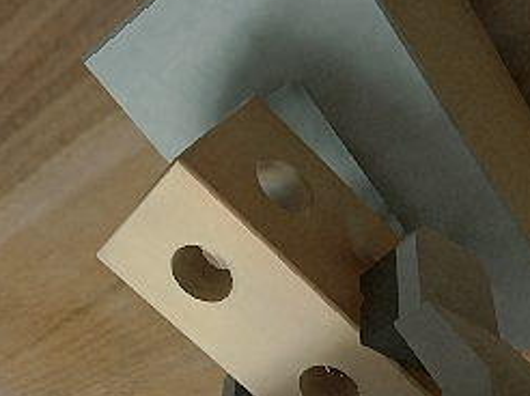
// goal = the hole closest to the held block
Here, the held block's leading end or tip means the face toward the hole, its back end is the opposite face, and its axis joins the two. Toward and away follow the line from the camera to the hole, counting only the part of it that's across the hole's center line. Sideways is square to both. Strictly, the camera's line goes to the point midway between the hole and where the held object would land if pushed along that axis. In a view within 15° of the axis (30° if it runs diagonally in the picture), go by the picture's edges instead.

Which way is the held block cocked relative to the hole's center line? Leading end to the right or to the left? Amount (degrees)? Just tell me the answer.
3° right
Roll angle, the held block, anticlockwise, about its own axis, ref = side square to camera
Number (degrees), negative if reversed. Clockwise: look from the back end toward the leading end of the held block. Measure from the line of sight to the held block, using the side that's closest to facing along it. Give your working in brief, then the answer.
Across its leading end, its midline runs from (213, 139) to (424, 343)
Square to the camera, that would run from (197, 164) to (446, 325)
So it's rolled about 14° clockwise
Answer: -14
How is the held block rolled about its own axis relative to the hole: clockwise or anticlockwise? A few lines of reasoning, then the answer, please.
Across its leading end, its midline runs from (213, 139) to (424, 343)
Matched to the hole, that would run from (235, 120) to (400, 355)
So it's rolled about 13° anticlockwise
Answer: Anticlockwise
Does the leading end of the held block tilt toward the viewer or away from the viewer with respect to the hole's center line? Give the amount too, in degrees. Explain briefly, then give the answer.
Leading end at (323, 246)
30 mm back along its center line: (267, 333)
If it were straight, that would be at (270, 346)
The difference has a component of 8.5 px toward the viewer
At about 3.71 px/mm, that's 8.5 / 3.71 = 2.3 mm
Its back end leans asin(2.3 / 30) = 4° that way, so its leading end points away from the viewer
Answer: 4° away
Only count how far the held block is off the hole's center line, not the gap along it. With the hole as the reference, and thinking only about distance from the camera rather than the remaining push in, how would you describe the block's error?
Closer to the camera than the target
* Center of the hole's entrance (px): (330, 230)
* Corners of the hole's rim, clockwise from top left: (192, 145), (296, 78), (462, 311), (356, 345)
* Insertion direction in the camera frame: [0.29, -0.63, 0.72]
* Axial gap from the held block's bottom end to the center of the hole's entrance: 8.2 mm
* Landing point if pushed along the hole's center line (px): (335, 224)
